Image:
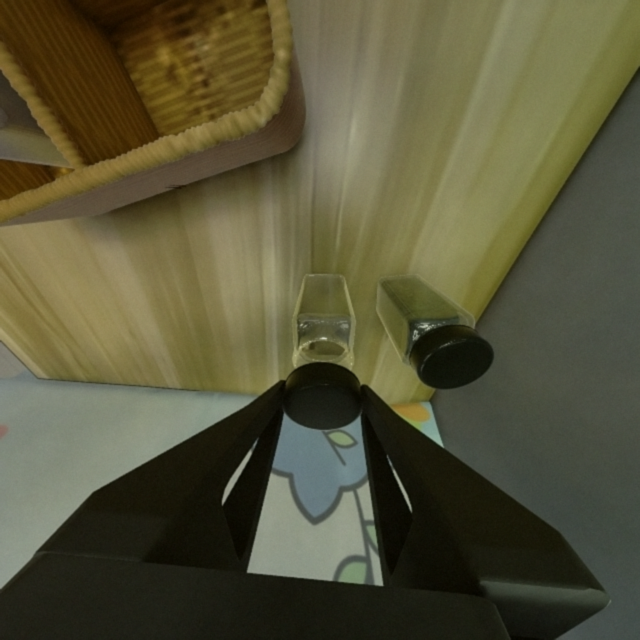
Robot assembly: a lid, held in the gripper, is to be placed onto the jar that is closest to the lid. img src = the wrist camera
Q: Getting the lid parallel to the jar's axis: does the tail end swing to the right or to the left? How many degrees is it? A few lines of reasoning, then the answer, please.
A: Leading end at [322, 388]
10 mm back along its center line: [322, 404]
If it were straight, that would be at [322, 404]
The difference has a component of 0.4 px to the left
At about 1.87 px/mm, that's 0.4 / 1.87 = 0.2 mm
Its tail end leans asin(0.2 / 10) = 1° that way, so its leading end points to the right
Final answer: right, 1°

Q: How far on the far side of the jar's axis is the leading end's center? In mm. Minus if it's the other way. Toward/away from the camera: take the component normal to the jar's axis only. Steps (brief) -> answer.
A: Leading end at [322, 388], jar at [323, 362]
Gap along the axis ≈ 11.2 mm
Pushed straight on, it lands at [322, 373]
Its miss has a component of 11.5 px further from the camera
Scale that way ≈ 1.17 px/mm
Offset = 11.5 / 1.17 = 9.8 mm
Final answer: 9.8

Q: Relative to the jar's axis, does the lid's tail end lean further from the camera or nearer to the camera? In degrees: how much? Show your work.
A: If it were straight, the lid would be seen about 51° from end-on
It's seen about 53° from end-on
Its tail end leans 53 - 51 = 2° further from the camera, so its leading end points nearer to the camera
Final answer: further, 2°

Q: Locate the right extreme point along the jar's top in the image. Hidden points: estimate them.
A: [354, 362]

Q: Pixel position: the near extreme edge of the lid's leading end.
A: [322, 361]

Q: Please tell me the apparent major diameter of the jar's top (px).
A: 63 px

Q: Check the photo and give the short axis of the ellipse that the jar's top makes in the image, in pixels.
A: 46 px

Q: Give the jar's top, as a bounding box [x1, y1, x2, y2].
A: [291, 337, 354, 383]

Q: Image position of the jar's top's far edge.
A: [322, 383]

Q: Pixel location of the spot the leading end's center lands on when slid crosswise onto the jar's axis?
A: [323, 376]

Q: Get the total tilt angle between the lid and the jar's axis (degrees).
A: 2°
